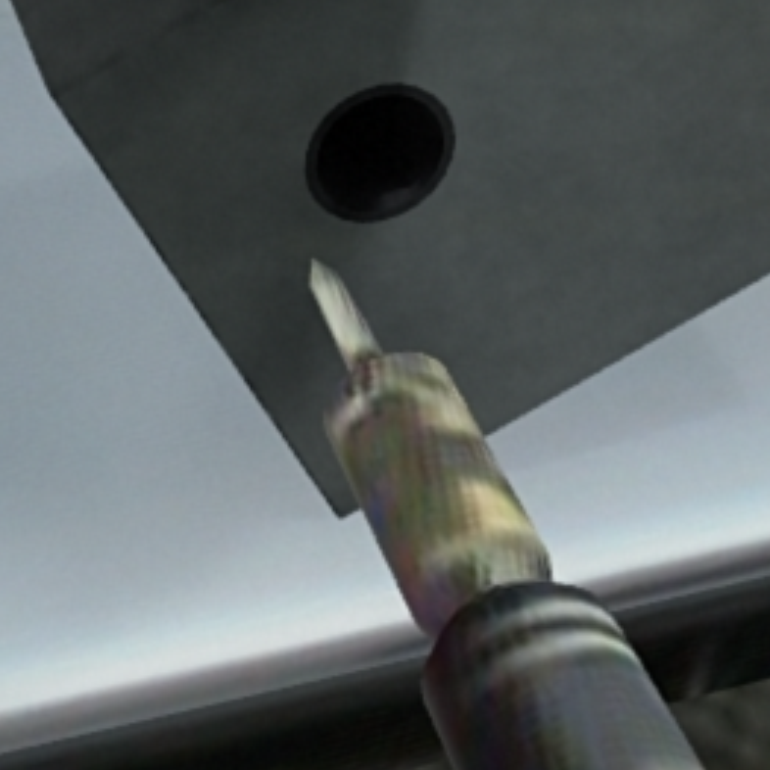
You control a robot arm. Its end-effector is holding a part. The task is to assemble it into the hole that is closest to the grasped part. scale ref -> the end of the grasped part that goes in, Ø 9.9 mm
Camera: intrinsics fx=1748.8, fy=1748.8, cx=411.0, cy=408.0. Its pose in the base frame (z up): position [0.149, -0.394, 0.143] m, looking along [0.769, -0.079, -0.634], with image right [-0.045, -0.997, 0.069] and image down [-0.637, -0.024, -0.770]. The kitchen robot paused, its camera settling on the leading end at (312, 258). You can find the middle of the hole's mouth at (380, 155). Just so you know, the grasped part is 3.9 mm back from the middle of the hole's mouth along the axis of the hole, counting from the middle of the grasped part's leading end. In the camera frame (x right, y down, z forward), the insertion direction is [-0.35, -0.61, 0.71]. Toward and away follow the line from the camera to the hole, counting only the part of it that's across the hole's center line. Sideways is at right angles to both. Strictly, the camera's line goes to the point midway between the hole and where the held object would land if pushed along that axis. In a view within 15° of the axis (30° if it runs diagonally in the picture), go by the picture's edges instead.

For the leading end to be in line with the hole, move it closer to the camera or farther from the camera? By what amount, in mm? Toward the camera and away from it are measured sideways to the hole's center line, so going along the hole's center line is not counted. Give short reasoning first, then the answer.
Leading end at (312, 258), hole at (380, 155)
Gap along the axis ≈ 3.9 mm
Pushed straight in, it lands at (298, 232)
Its miss has a component of 23.1 px farther from the camera
Scale that way ≈ 9.75 px/mm
Offset = 23.1 / 9.75 = 2.4 mm
So: 2.4 mm closer
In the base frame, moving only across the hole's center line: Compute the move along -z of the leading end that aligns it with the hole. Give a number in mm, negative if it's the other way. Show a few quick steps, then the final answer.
Move right ≈ 9.0 mm, along [0.27, -0.84, 0.47]
Move farther from the camera ≈ -2.4 mm, along [0.14, -0.45, -0.88]
z: 9.0 × 0.47 + -2.4 × -0.88 = 6.3 mm
So: -6.3
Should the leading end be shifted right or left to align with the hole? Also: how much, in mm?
9.0 mm right
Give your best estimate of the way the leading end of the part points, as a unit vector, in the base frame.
[0.96, 0.29, 0.02]
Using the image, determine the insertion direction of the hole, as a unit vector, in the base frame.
[0.95, 0.30, 0.00]
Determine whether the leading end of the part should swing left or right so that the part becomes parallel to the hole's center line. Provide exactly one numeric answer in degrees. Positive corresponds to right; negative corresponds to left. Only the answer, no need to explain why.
-1
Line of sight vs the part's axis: 40°
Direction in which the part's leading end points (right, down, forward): [-0.33, -0.63, 0.70]
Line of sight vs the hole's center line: 37°
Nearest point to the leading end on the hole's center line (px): (397, 180)
